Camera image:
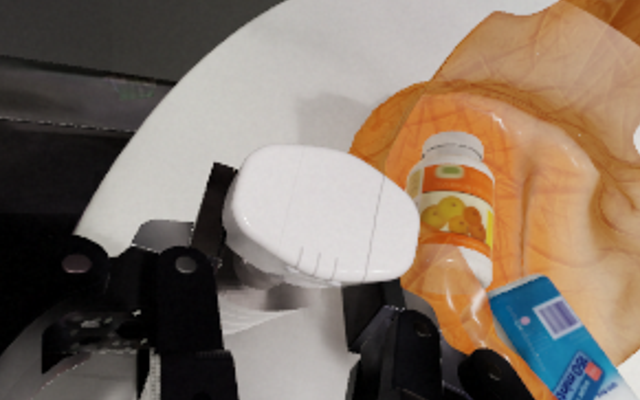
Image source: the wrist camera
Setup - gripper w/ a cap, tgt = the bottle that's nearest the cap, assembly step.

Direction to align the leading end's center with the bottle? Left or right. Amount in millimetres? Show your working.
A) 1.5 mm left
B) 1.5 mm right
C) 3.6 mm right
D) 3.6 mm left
Leading end at (304, 228), bottle at (271, 253)
Gap along the axis ≈ 17.4 mm
Pushed straight on, it lands at (283, 245)
Its miss has a component of 11.4 px right
Scale that way ≈ 3.13 px/mm
Offset = 11.4 / 3.13 = 3.6 mm
So: D

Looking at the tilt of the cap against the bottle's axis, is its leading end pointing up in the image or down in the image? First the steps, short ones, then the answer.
Leading end at (304, 228)
20 mm back along its center line: (334, 212)
If it were straight, that would be at (338, 203)
The difference has a component of 9.9 px down in the image
At about 4.04 px/mm, that's 9.9 / 4.04 = 2.5 mm
Its tail end leans asin(2.5 / 20) = 7° that way, so its leading end points up in the image
So: Up

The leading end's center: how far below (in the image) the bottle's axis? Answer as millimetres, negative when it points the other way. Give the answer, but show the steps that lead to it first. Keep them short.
Leading end at (304, 228), bottle at (271, 253)
Gap along the axis ≈ 17.4 mm
Pushed straight on, it lands at (283, 245)
Its miss has a component of 9.0 px up in the image
Scale that way ≈ 3.16 px/mm
Offset = 9.0 / 3.16 = 2.8 mm
So: -2.8

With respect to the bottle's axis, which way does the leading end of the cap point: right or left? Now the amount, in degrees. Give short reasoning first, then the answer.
Leading end at (304, 228)
20 mm back along its center line: (334, 212)
If it were straight, that would be at (338, 203)
The difference has a component of 3.8 px left
At about 3.95 px/mm, that's 3.8 / 3.95 = 1.0 mm
Its tail end leans asin(1.0 / 20) = 3° that way, so its leading end points right
So: 3 degrees right
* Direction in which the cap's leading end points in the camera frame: [-0.35, 0.20, 0.92]
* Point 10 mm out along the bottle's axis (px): (282, 244)
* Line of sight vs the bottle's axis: 23 degrees
